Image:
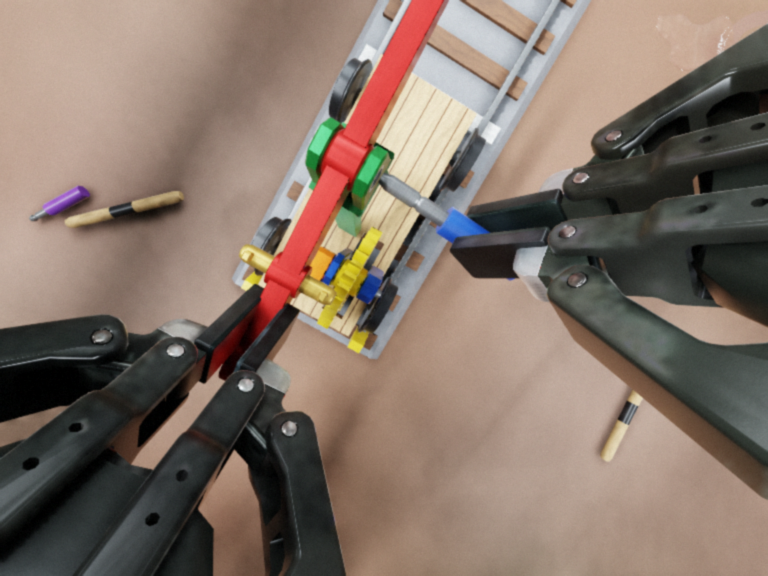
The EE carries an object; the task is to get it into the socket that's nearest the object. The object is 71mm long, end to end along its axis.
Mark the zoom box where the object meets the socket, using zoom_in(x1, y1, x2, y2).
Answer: zoom_in(340, 120, 450, 230)
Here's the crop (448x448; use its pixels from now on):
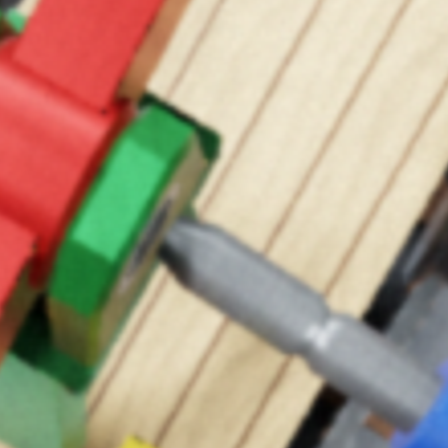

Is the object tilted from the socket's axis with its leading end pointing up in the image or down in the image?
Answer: Up

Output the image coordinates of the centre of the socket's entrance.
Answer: (148, 238)

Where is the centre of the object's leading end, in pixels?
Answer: (166, 233)

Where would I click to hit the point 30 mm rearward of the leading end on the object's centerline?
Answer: (412, 398)

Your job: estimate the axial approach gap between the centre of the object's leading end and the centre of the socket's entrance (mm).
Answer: 1.2 mm

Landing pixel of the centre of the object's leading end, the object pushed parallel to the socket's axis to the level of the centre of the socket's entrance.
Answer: (155, 227)
